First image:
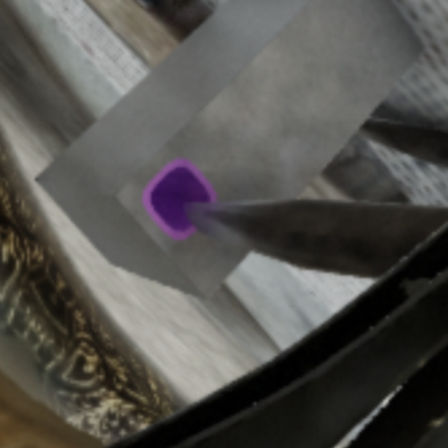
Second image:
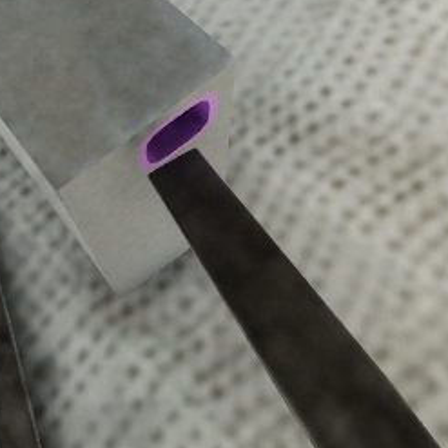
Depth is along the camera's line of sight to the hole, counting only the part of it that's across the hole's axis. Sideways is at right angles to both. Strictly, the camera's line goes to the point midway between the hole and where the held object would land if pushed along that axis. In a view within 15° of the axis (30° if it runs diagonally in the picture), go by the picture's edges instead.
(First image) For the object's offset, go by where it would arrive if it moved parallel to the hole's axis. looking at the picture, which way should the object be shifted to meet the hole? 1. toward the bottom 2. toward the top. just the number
2

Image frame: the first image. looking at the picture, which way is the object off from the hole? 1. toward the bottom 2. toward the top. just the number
1

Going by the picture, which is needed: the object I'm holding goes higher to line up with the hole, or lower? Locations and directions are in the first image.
higher

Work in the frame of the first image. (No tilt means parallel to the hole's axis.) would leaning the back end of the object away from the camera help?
no

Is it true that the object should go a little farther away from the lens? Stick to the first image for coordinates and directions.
No

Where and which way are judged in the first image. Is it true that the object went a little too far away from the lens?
Yes

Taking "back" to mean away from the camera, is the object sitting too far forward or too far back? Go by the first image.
too far back
